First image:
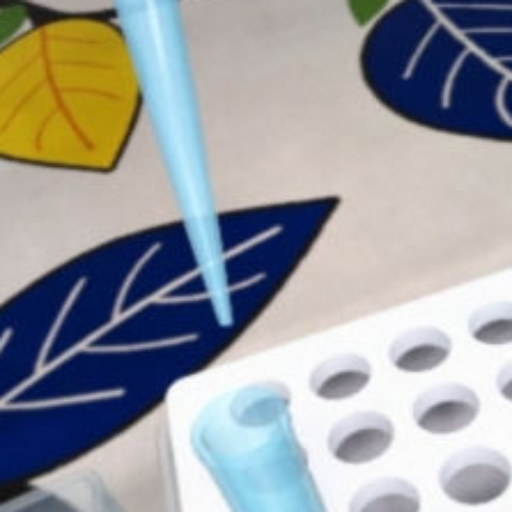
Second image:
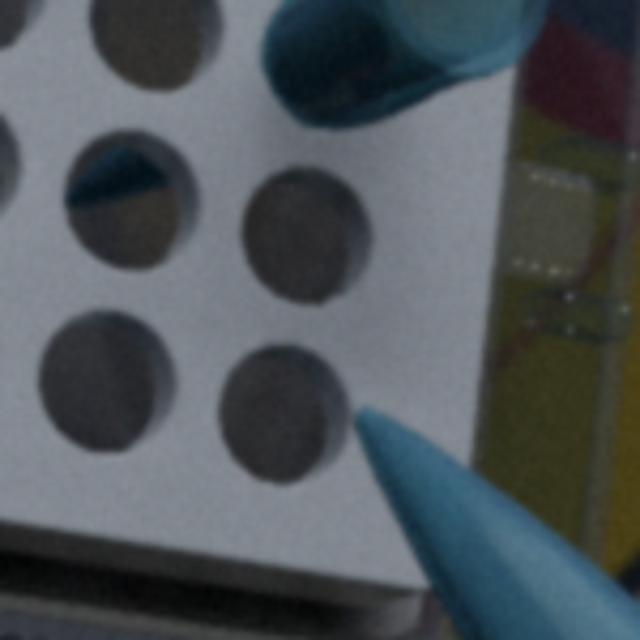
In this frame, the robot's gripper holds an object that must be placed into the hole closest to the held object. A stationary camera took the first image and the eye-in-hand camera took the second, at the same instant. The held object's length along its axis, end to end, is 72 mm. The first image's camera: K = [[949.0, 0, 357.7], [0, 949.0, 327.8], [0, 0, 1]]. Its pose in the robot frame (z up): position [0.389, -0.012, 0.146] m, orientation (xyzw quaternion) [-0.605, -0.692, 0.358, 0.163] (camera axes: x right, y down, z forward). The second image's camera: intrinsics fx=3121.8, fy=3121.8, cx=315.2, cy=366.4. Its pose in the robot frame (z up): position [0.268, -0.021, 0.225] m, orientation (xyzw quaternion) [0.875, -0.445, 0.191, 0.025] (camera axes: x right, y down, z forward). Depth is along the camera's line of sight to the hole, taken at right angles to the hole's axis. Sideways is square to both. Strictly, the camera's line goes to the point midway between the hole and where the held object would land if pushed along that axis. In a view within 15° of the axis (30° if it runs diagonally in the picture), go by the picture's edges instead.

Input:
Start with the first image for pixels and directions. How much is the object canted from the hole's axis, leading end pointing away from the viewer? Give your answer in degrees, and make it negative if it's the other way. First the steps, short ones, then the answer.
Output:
If it were straight, the object would be seen about 49° from end-on
It's seen about 70° from end-on
Its back end leans 70 - 49 = 21° away from the viewer, so its leading end points toward the viewer
Answer: -21
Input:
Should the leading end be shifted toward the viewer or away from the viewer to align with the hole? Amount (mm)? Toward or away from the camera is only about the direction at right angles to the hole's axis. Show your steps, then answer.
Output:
The first image: leading end at x=226, y=323, hole at x=259, y=401
The second image: leading end at x=366, y=419, hole at x=285, y=416
Let g be the gap along the axis, d the offset away from the first image's camera, and s the offset to the right in the first image
s ≈ 0.1 mm
In the first image it looks 9.9 mm out along the axis: 0.7 g + 0.72 d = 9.9
In the second image it looks 1.5 mm across the axis (down is positive): 0.94 d - 0.33 s = 1.5
Solving: g = 12.5 mm, d = 1.6 mm
Answer: Toward, 1.6 mm
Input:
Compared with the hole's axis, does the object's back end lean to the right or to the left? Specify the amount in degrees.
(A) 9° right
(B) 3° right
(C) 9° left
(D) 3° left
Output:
A
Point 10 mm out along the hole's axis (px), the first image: x=235, y=347
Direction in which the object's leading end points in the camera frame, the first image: [0.17, 0.91, 0.38]
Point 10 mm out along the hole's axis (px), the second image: x=350, y=395
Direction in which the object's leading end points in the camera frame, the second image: [-0.18, -0.21, 0.96]
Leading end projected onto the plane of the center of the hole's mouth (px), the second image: x=283, y=444
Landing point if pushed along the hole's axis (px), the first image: x=256, y=392
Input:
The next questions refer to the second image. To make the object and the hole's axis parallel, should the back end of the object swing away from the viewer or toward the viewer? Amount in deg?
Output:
Away, 15°
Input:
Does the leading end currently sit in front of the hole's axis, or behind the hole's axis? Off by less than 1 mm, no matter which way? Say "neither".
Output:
neither
